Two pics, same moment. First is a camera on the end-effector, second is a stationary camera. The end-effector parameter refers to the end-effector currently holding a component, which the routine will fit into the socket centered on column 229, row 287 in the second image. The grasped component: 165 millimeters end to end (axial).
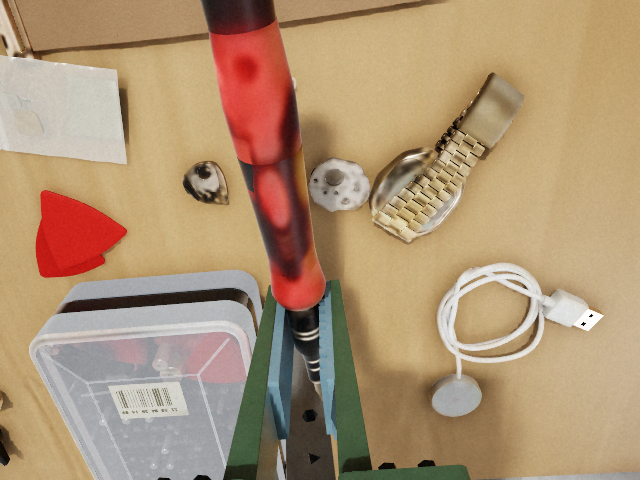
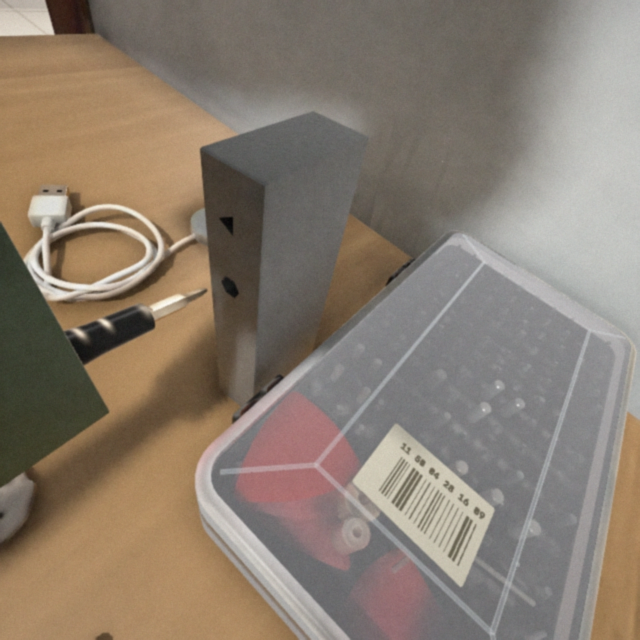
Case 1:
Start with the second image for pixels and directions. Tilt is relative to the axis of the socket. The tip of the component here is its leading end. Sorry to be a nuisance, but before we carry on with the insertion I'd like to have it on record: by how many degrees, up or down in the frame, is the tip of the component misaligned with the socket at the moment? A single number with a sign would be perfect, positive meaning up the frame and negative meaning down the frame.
-7°

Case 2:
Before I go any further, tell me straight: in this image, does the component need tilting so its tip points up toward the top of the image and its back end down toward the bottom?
Yes

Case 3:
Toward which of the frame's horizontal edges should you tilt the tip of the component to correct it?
Toward the top edge

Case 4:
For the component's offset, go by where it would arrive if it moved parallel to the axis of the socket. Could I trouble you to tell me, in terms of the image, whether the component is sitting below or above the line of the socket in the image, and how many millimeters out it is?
Above, 2.8 mm

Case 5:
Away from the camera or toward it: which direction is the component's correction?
Toward the camera.

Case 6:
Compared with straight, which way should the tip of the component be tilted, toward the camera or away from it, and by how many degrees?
Toward the camera, 9°
